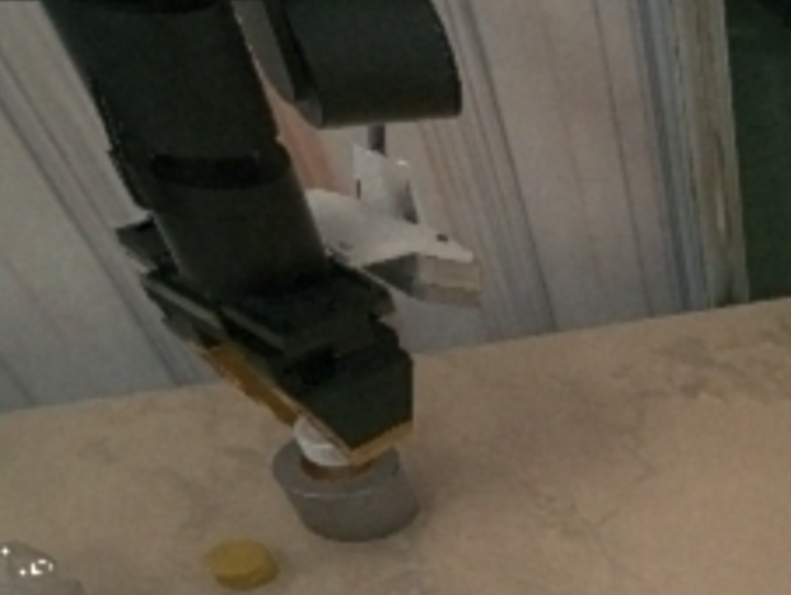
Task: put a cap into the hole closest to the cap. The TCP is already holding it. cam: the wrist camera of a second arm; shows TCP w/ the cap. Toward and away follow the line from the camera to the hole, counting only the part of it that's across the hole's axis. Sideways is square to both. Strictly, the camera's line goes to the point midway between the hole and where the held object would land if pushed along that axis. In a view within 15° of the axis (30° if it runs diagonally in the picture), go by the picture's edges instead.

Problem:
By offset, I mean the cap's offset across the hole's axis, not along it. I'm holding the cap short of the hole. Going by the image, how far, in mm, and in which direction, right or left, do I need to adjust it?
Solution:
3.5 mm, left

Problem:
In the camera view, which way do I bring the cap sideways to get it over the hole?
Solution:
To the left
